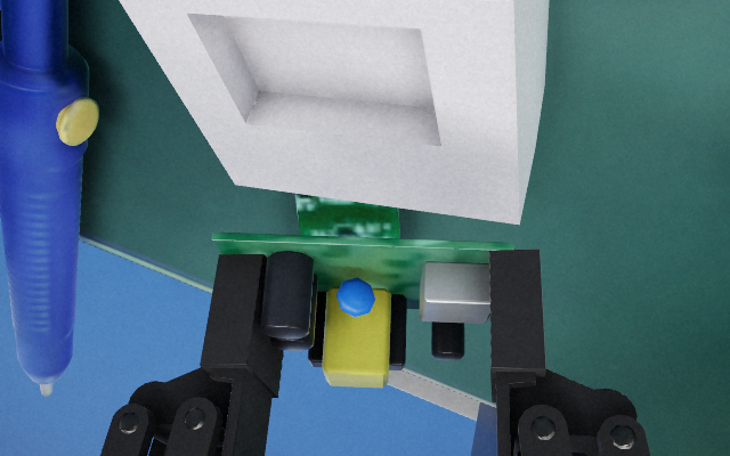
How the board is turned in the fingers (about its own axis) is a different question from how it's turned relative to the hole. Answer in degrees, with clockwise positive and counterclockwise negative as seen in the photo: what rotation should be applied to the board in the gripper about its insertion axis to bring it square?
-8.7°
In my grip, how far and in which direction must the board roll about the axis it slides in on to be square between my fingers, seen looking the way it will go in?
8.7° counterclockwise
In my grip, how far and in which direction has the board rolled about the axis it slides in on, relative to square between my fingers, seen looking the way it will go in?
8.7° clockwise
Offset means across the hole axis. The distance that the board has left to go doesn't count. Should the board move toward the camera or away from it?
away
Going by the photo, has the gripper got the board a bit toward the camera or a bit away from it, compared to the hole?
A bit toward the camera, 10.0 mm.
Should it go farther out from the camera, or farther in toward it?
Farther out from the camera, 10.0 mm.
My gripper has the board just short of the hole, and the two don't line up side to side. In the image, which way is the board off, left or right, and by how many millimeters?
Right, 20.0 mm
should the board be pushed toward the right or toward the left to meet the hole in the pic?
toward the left
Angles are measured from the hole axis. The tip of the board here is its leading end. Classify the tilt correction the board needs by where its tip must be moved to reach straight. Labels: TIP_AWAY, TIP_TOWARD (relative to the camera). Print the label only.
TIP_AWAY
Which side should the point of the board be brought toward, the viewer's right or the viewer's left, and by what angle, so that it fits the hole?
The viewer's right, 13.4°
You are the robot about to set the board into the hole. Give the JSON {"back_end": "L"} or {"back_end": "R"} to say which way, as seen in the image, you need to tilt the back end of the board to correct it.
{"back_end": "L"}
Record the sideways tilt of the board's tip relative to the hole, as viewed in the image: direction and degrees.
Left, 13.4°
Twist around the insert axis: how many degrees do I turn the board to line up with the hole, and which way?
11.1°, counterclockwise
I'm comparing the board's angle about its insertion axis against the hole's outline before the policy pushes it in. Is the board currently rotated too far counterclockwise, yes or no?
No.
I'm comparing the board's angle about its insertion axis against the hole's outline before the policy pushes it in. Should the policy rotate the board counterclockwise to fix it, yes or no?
Yes.
